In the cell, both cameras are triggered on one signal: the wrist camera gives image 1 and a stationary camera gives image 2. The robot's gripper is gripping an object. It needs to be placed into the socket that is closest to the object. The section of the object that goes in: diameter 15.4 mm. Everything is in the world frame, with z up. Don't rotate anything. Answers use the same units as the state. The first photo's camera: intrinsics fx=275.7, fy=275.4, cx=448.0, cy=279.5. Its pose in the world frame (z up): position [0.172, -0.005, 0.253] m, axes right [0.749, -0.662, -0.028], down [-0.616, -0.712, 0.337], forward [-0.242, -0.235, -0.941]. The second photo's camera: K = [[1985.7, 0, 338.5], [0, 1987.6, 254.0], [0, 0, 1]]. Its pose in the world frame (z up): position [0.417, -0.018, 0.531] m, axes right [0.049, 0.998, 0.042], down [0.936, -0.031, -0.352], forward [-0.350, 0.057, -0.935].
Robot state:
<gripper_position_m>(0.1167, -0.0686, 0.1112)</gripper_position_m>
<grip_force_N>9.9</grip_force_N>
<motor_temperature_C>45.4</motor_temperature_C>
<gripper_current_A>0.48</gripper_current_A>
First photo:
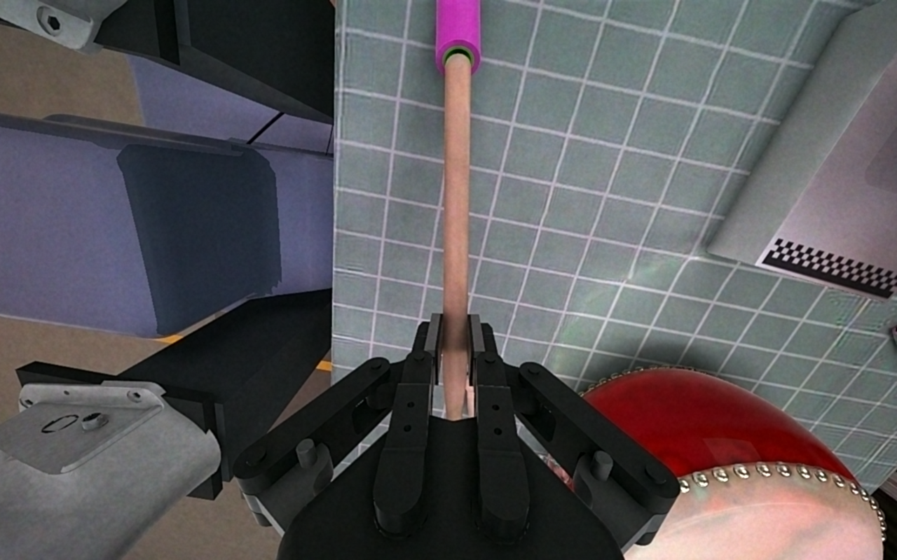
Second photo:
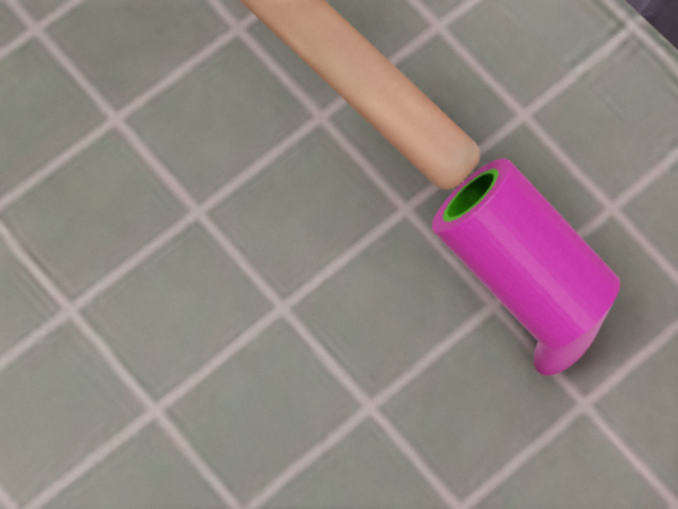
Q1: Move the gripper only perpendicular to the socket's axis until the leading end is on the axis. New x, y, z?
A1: (0.1145, -0.0713, 0.1046)

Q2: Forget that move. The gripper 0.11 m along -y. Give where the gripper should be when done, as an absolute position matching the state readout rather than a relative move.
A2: (0.1167, -0.1786, 0.1112)
